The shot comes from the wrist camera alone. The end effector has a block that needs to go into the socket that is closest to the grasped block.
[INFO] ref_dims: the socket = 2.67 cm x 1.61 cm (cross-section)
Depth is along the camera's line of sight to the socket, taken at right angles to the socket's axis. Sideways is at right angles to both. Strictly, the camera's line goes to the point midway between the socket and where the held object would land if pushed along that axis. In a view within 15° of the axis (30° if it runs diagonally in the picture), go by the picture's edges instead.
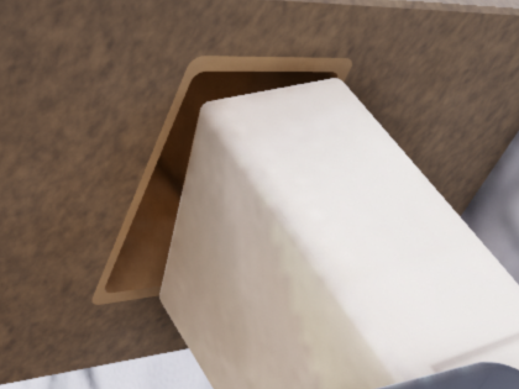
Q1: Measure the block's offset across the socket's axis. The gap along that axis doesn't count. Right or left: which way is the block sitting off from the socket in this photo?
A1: right

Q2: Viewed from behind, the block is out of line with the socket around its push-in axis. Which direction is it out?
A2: Counterclockwise
